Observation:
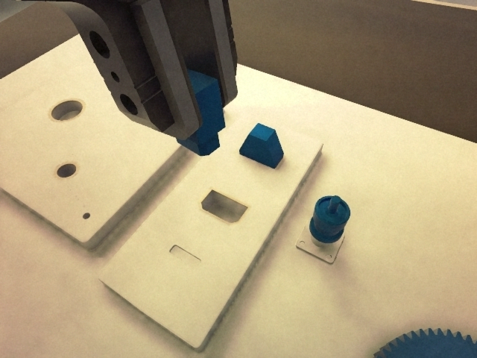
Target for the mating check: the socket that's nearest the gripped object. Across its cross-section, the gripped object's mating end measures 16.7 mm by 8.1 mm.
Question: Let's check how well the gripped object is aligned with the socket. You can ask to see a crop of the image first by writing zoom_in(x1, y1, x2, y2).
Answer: zoom_in(120, 100, 280, 260)
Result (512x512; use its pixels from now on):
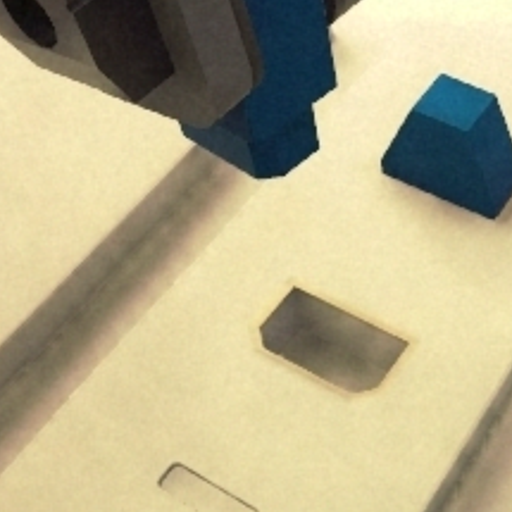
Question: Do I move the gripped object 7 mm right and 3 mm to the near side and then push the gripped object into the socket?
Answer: Not yet. Tilt the gripped object's tail end 3.7° right and 5.9° to the near side, pivoting on its bottom. Roll it 10.9° counterclockwise, as seen from its tail end. Then make that move, and push it straight in.
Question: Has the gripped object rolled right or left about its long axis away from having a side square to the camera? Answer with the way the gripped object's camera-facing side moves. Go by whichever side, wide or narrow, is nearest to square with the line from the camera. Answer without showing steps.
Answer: right
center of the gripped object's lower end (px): (245, 138)
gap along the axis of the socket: 40 mm
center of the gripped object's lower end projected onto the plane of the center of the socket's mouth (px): (280, 332)
